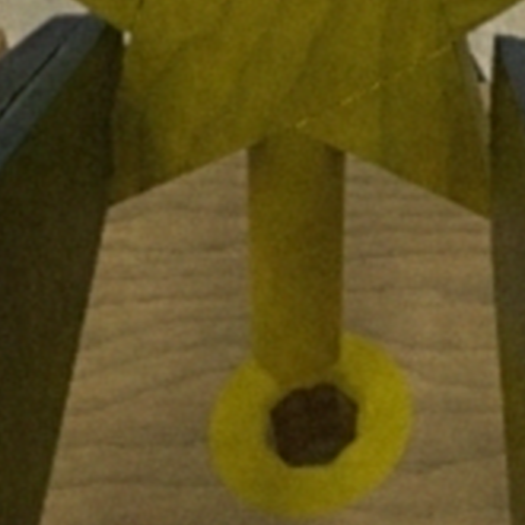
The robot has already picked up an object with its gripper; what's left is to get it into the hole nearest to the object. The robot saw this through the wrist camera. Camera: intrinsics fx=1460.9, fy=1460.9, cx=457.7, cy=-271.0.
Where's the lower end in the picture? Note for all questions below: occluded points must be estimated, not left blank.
(297, 359)

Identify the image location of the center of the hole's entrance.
(311, 418)

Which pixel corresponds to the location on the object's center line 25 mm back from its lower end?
(297, 202)

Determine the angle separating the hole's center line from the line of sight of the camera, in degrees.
35

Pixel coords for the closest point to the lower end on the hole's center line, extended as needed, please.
(298, 358)

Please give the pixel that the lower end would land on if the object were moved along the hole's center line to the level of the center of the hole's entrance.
(309, 420)

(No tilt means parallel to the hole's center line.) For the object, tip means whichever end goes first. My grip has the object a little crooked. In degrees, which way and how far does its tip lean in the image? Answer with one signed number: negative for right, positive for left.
7°

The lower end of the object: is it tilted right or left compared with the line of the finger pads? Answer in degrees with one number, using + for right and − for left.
0
